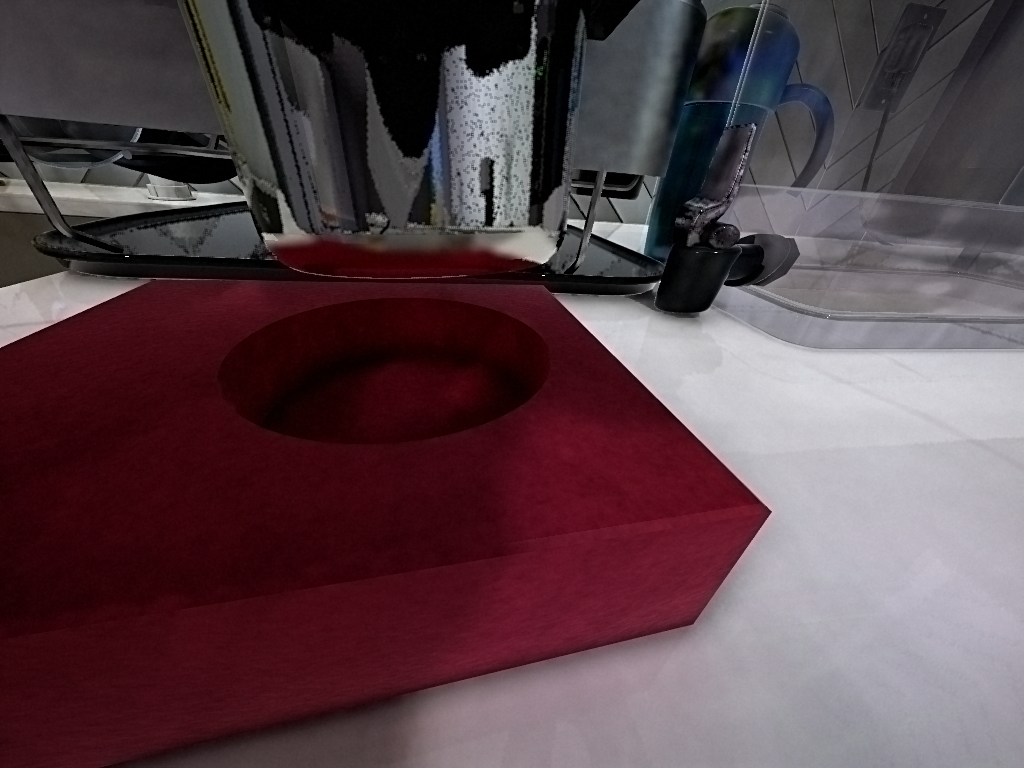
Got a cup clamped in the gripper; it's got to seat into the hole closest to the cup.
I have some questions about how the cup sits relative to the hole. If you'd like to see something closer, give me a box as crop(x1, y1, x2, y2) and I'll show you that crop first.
crop(90, 30, 720, 660)
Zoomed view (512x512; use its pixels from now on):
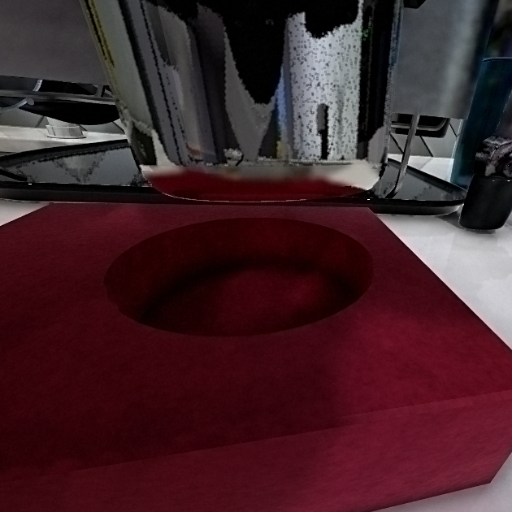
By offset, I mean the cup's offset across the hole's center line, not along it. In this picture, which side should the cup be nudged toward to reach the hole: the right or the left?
It should be nudged toward the left.
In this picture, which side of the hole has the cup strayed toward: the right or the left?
It has strayed toward the right.
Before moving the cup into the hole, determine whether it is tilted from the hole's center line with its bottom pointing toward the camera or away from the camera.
toward
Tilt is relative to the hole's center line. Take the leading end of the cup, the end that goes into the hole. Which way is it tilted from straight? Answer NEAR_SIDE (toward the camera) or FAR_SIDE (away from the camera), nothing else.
NEAR_SIDE
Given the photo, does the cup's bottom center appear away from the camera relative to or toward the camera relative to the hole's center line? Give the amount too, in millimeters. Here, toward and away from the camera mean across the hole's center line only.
7.1 mm away
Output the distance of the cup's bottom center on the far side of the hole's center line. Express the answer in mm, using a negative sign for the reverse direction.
7.1
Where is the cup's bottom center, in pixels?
(274, 188)
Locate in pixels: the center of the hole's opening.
(255, 255)
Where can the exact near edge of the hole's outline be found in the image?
(253, 334)
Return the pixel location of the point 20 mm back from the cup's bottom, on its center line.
(265, 97)
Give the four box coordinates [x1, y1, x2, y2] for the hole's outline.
[104, 217, 375, 335]
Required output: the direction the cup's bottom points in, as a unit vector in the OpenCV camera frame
[0.00, 0.90, 0.43]
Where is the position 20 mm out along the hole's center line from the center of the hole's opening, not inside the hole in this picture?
(247, 175)
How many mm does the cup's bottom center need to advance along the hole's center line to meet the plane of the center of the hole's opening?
15.6 mm
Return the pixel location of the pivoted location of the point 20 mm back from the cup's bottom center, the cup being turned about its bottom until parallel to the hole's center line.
(270, 96)
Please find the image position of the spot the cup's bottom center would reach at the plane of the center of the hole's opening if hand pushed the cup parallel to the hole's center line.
(277, 244)
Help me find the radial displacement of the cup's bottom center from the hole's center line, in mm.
9.4
